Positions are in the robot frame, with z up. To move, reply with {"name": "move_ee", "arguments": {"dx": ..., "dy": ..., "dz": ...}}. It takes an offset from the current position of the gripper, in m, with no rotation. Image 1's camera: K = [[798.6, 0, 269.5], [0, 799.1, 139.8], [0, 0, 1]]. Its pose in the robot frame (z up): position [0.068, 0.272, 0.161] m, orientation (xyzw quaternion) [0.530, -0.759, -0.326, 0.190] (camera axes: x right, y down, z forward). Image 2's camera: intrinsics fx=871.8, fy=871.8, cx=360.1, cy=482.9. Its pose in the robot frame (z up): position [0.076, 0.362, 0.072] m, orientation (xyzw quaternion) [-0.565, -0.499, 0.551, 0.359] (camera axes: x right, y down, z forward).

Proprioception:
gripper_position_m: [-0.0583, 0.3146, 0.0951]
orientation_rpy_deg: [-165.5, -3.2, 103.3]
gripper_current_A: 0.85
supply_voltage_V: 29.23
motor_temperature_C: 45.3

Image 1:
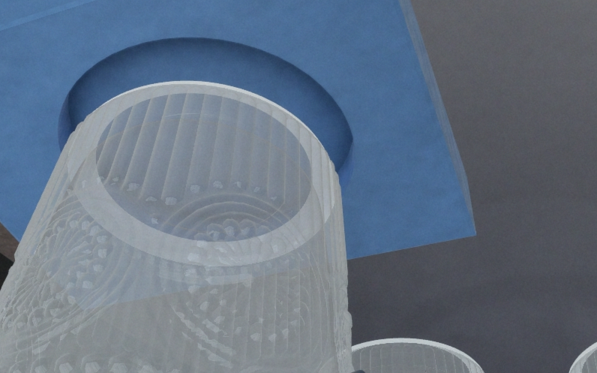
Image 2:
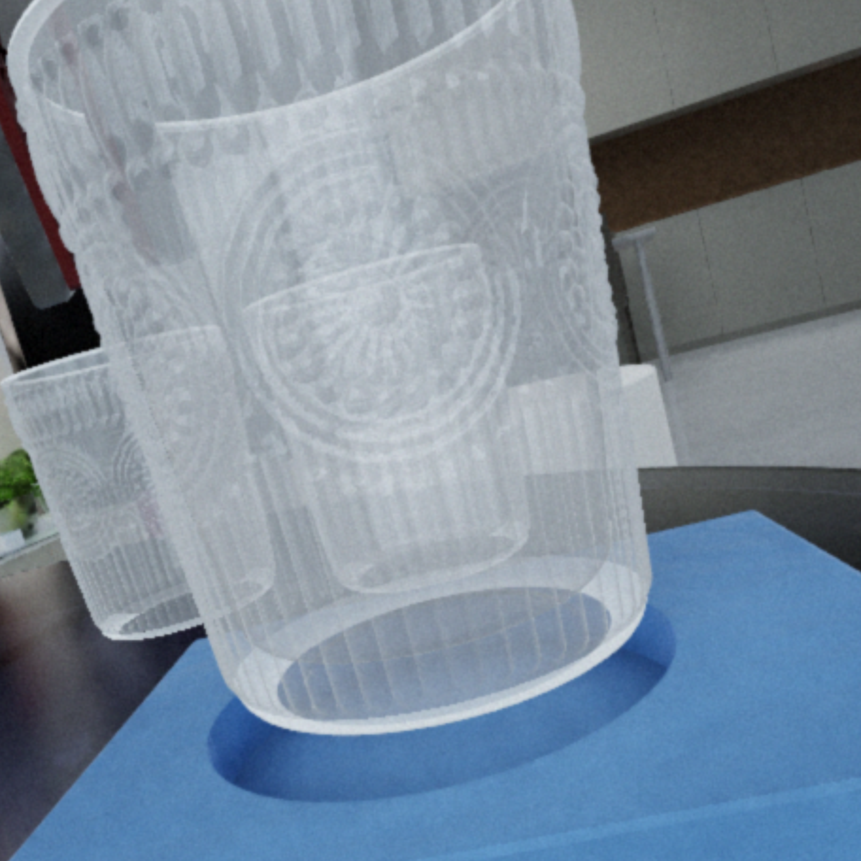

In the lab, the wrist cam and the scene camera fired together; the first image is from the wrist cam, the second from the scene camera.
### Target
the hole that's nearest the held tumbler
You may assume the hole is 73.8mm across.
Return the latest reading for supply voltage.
29.23 V
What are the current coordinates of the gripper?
[-0.0583, 0.3146, 0.0951]
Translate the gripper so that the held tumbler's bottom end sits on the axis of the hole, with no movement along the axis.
{"name": "move_ee", "arguments": {"dx": 0.0030, "dy": -0.0017, "dz": 0.0000}}
